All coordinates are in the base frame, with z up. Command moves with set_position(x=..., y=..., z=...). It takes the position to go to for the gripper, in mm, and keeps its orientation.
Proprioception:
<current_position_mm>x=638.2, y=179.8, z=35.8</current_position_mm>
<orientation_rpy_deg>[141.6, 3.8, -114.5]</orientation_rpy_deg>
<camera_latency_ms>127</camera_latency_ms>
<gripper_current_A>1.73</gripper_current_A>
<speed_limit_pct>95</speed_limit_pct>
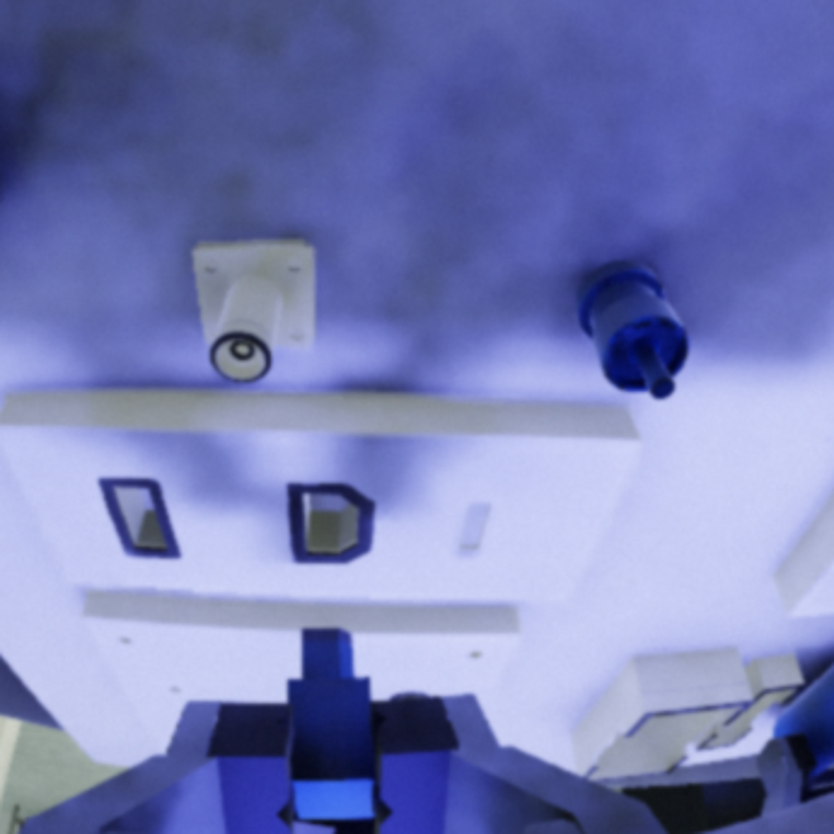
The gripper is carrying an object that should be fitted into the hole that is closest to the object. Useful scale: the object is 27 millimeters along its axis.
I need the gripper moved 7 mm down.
set_position(x=638.2, y=179.8, z=28.8)
